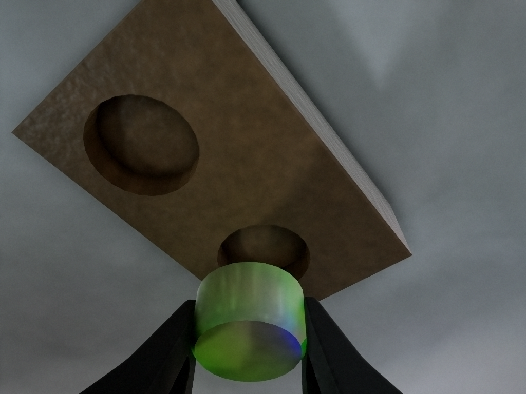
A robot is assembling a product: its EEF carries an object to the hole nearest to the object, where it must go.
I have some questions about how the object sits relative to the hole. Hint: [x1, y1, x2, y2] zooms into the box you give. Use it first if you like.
[110, 124, 380, 394]
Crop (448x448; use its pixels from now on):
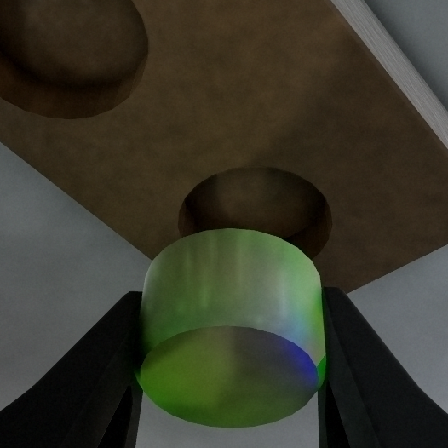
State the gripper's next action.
Shift the object 3.9 mm right and 4.2 mm to the far side. Then guide it straight in.
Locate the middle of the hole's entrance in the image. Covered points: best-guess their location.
(255, 225)
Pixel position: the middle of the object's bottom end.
(233, 290)
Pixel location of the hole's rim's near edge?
(256, 165)
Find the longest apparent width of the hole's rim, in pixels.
155 px
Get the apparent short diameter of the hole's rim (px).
112 px
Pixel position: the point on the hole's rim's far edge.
(253, 277)
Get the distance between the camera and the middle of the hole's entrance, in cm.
13.3 cm
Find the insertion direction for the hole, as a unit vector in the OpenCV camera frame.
[0.00, -0.58, 0.81]
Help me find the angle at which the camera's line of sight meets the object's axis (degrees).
51°
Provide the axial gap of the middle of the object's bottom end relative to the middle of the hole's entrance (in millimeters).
20.0 mm
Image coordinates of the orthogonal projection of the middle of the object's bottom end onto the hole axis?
(255, 306)
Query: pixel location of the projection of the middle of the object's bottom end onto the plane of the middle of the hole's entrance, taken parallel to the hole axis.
(235, 210)
